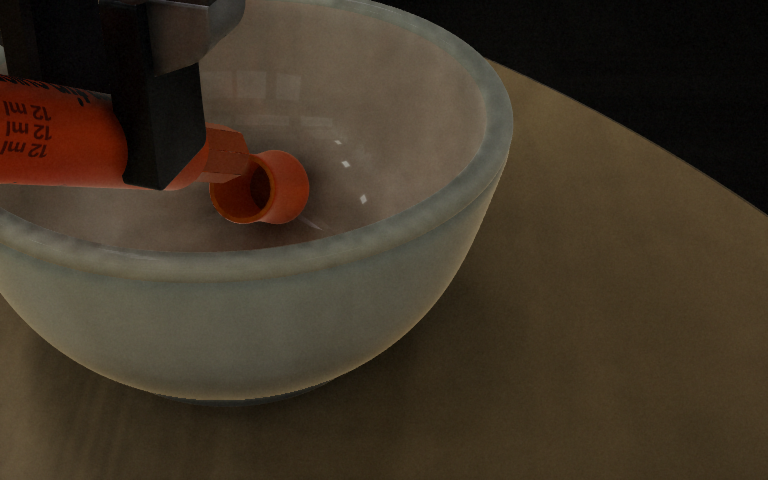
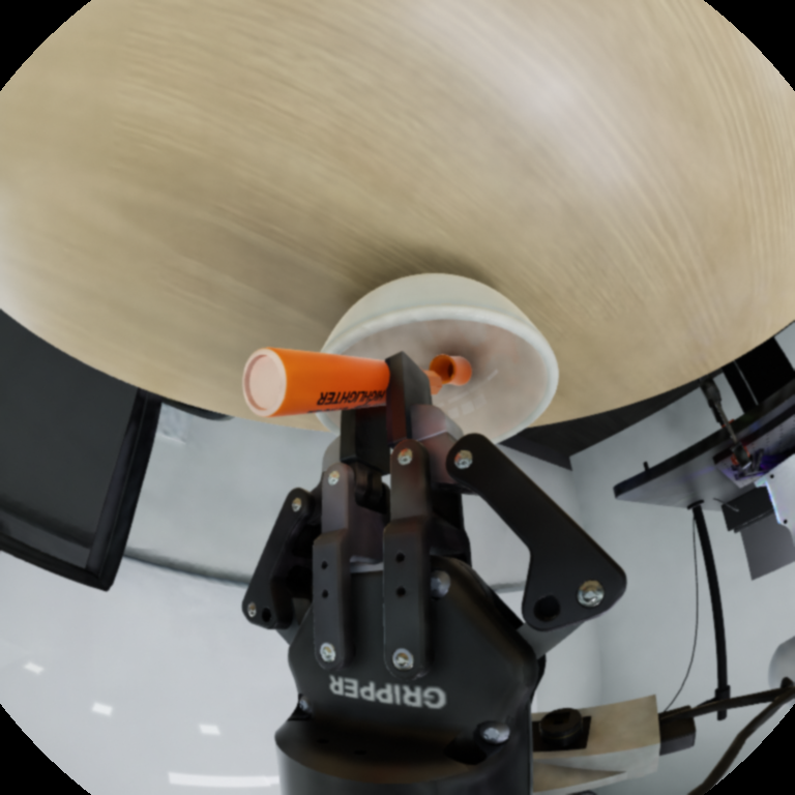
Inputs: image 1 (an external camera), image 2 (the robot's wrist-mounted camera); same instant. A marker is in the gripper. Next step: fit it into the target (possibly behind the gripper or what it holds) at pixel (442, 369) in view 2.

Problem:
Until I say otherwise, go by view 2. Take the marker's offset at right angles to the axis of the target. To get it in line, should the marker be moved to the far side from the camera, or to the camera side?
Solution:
To the far side from the camera, 2.5 mm.
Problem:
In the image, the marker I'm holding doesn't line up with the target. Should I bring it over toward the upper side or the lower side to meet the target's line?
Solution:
upper
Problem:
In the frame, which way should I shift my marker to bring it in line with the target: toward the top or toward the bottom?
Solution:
top
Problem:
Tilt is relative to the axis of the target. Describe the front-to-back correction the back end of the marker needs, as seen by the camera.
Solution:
Leaning away from the camera
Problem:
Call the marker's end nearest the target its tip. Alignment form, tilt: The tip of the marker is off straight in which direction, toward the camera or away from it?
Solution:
The tip is off straight by 4° away from the camera.
